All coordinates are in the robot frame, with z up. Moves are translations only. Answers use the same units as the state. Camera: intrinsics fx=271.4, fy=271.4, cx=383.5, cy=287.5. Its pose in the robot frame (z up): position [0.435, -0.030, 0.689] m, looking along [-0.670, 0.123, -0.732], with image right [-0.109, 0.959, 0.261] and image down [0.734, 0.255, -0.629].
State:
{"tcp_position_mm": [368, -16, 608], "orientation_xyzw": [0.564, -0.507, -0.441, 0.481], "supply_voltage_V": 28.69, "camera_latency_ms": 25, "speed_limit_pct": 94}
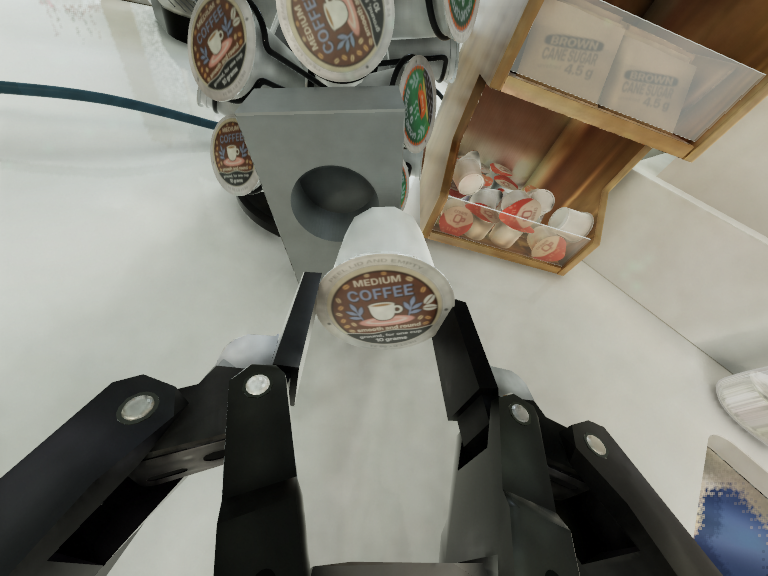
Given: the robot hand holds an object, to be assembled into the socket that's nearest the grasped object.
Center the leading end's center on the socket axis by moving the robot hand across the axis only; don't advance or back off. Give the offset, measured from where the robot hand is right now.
[4, -24, 0]
